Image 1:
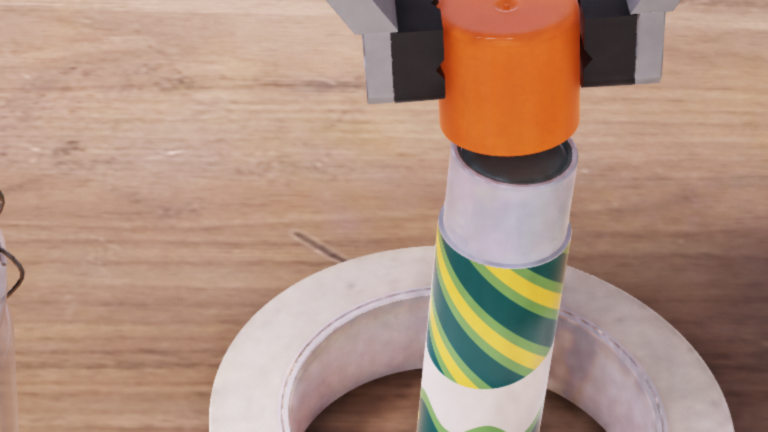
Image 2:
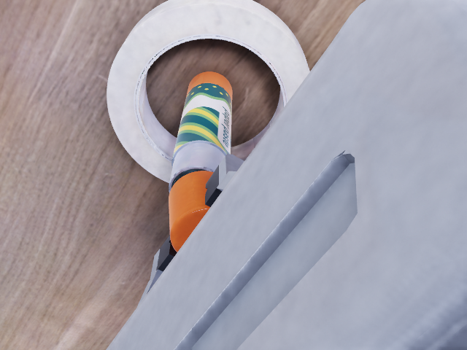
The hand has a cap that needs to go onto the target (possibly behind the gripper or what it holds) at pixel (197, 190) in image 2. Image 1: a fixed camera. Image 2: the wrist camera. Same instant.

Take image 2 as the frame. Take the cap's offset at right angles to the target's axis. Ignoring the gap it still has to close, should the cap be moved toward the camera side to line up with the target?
No

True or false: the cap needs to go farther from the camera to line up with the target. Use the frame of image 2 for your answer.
True

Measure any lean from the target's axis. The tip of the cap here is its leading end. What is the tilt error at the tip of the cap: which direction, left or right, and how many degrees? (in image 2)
Left, 8°

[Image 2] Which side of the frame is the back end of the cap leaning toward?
Right

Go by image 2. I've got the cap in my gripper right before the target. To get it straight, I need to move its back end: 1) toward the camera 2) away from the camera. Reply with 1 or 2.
2

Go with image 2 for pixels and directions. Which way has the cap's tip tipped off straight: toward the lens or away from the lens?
Away from the lens, by 4°.

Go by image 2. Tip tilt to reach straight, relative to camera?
4° toward the camera.

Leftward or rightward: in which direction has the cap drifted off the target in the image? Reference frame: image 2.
Rightward
